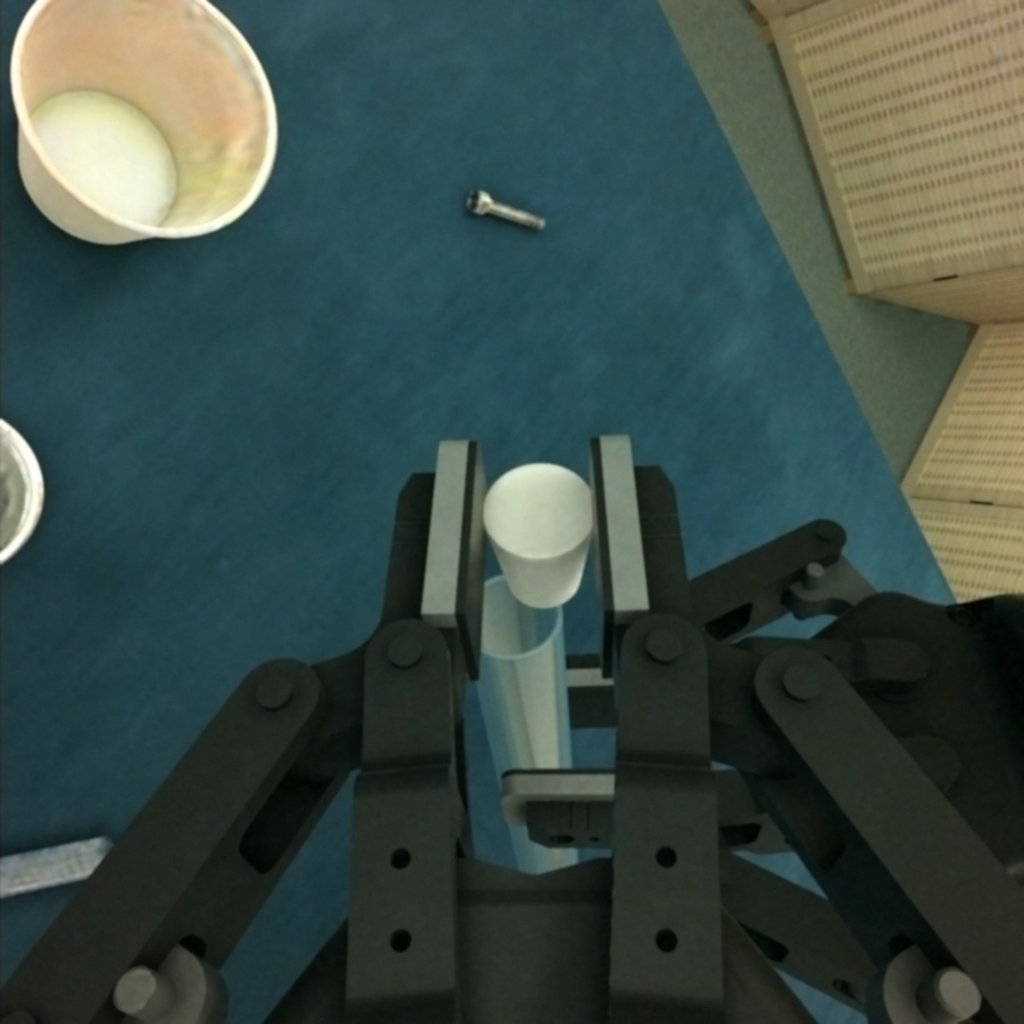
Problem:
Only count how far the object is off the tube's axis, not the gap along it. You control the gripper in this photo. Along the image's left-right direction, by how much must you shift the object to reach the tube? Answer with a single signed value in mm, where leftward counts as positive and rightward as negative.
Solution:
+7.5 mm
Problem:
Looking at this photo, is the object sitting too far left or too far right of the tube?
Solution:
It's sitting too far right.
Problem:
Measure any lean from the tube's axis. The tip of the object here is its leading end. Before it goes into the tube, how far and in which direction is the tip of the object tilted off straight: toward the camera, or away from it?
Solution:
7° away from the camera
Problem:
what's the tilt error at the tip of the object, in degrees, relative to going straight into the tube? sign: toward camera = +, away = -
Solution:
-7°
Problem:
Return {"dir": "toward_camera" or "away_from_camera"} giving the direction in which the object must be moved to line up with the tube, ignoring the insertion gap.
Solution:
{"dir": "toward_camera"}
